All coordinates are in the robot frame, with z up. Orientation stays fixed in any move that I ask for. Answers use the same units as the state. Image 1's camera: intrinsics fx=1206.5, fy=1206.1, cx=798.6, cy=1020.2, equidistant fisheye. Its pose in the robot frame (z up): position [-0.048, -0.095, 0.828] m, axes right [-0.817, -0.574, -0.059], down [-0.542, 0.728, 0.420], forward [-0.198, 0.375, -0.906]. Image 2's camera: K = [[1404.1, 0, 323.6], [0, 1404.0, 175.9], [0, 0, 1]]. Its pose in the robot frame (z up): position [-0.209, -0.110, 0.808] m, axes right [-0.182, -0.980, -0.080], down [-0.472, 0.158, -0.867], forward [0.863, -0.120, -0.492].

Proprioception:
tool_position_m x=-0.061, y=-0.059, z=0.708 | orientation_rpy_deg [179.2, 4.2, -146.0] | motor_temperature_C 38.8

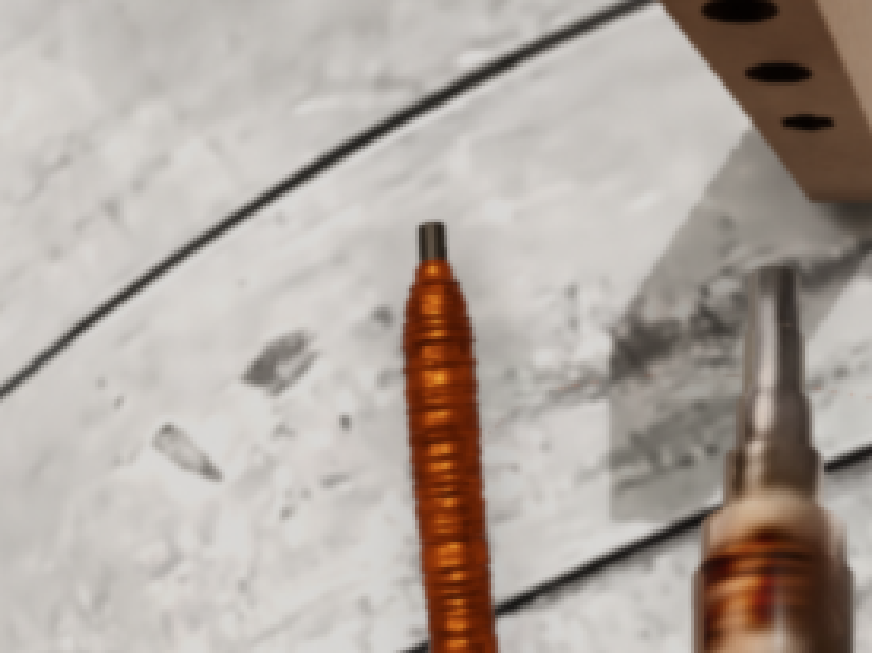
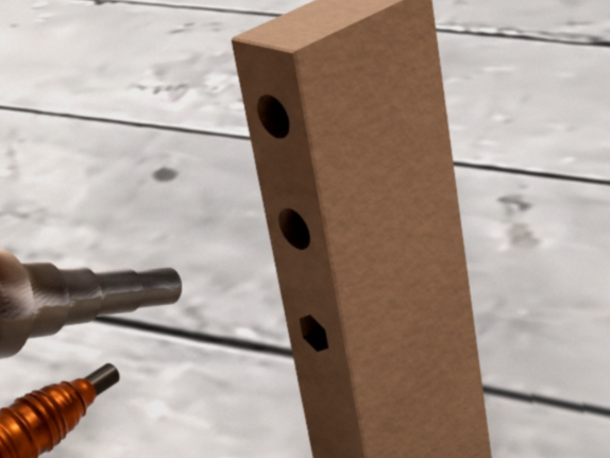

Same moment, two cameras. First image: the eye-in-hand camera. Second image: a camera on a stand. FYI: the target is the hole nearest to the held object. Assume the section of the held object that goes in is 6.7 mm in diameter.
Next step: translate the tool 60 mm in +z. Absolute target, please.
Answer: x=-0.061, y=-0.059, z=0.768
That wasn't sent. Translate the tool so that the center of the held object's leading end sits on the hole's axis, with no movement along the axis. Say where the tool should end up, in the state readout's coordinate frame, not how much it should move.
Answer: x=-0.061, y=-0.059, z=0.705
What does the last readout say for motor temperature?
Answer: 38.8 C
